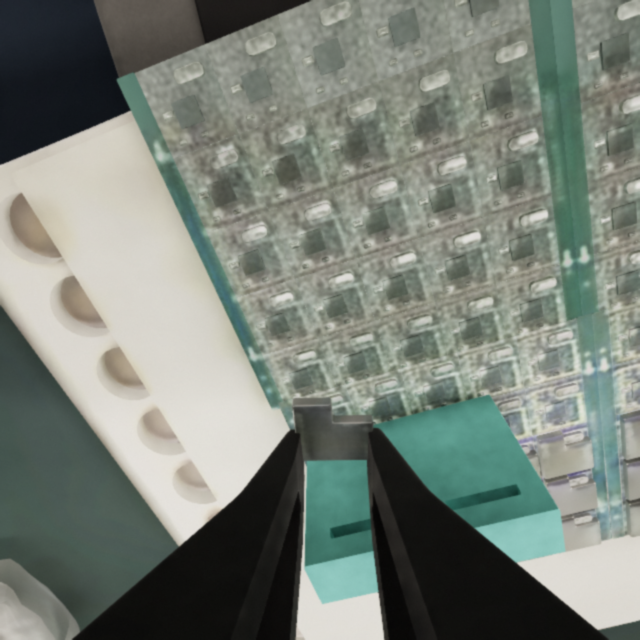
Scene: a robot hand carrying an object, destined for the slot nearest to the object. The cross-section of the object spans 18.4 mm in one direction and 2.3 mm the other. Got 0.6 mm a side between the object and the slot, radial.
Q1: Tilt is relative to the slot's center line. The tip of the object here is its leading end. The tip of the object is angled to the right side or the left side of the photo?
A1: It is angled to the left side.

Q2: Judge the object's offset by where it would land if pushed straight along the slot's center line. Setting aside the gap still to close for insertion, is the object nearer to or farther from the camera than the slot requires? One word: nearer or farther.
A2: nearer

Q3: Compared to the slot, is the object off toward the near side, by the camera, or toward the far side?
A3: Toward the near side, 1.7 mm.

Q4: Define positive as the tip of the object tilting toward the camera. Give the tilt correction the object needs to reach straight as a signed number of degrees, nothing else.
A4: 14

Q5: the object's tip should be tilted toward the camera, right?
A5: yes

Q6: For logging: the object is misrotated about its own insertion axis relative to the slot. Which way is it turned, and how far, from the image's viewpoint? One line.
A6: clockwise 4 degrees

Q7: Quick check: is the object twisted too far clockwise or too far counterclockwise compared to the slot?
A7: clockwise

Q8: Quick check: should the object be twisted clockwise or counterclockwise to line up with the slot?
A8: counterclockwise
